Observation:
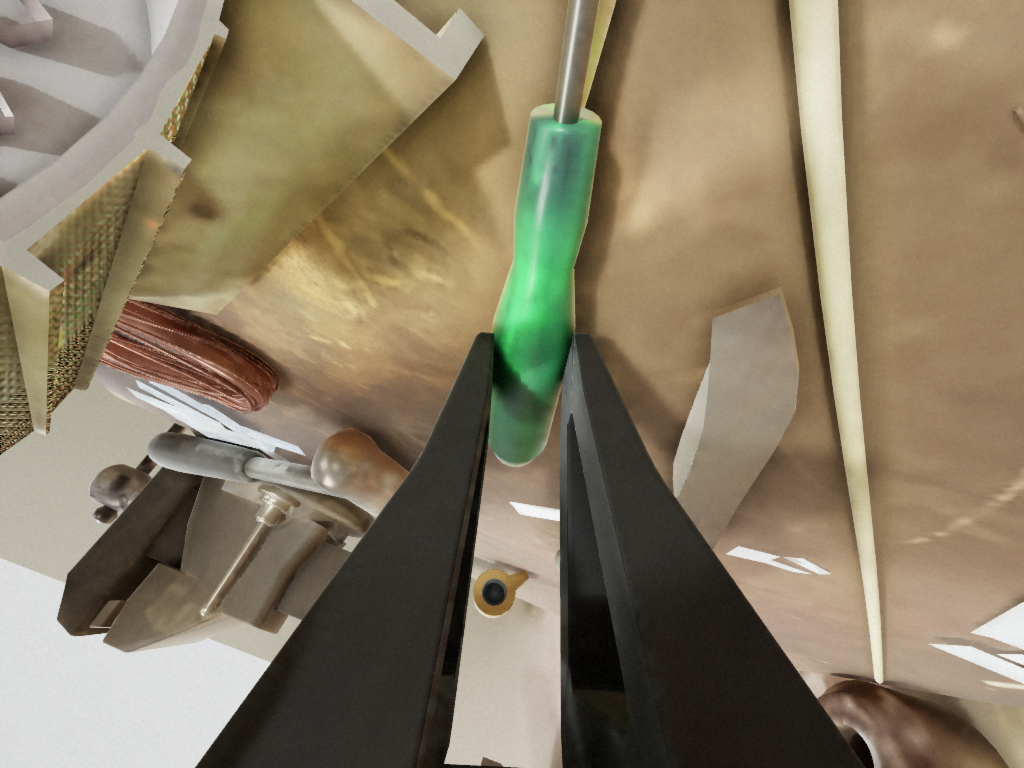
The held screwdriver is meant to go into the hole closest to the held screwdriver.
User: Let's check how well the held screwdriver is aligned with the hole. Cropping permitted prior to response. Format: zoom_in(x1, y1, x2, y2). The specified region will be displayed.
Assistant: zoom_in(310, 200, 730, 620)
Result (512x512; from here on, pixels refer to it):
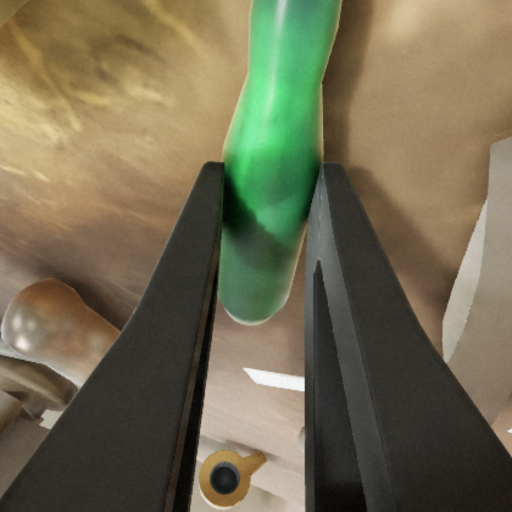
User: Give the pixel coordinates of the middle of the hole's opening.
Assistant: (224, 477)
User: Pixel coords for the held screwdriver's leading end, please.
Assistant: (249, 303)
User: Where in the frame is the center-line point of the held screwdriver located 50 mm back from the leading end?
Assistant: (271, 163)
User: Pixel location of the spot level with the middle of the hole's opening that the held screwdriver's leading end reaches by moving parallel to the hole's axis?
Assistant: (220, 465)
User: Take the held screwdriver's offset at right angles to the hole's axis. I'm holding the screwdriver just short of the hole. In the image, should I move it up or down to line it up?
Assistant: down
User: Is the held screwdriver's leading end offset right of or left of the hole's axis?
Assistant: left
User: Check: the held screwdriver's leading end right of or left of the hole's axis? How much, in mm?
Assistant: left, 2.7 mm
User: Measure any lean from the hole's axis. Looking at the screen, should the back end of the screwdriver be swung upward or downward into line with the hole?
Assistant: downward
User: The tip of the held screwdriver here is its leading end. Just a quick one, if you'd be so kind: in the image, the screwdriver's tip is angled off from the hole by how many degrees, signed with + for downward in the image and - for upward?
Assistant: +4°
